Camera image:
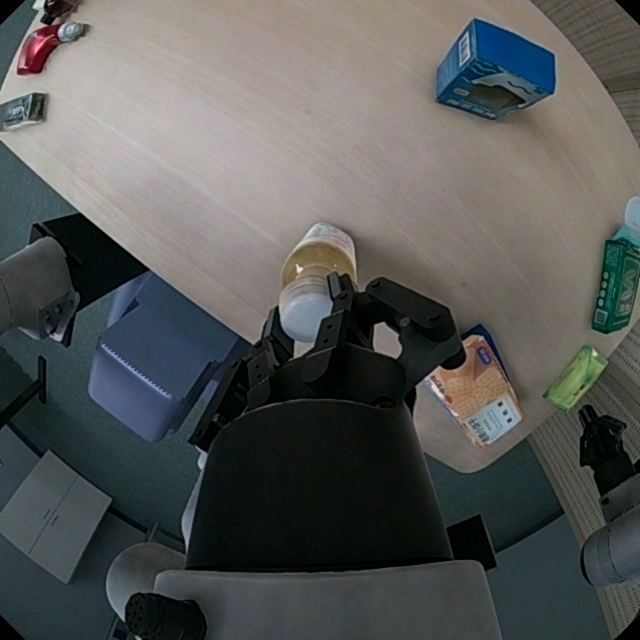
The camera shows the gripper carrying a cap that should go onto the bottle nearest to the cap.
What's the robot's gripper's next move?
Swing the cap's back end 14.4° left and 11.9° to the near side, pivoting on its leading end. Move the cap 2.6 mm right. Then guide it straight on.
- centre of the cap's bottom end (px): (309, 301)
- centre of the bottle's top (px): (313, 299)
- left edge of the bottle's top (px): (289, 292)
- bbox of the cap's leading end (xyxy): [278, 275, 339, 325]
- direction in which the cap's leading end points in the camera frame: [-0.13, -0.64, 0.76]
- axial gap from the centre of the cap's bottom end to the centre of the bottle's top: 7.0 mm
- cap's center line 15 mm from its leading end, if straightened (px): (306, 310)
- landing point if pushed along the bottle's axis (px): (310, 298)
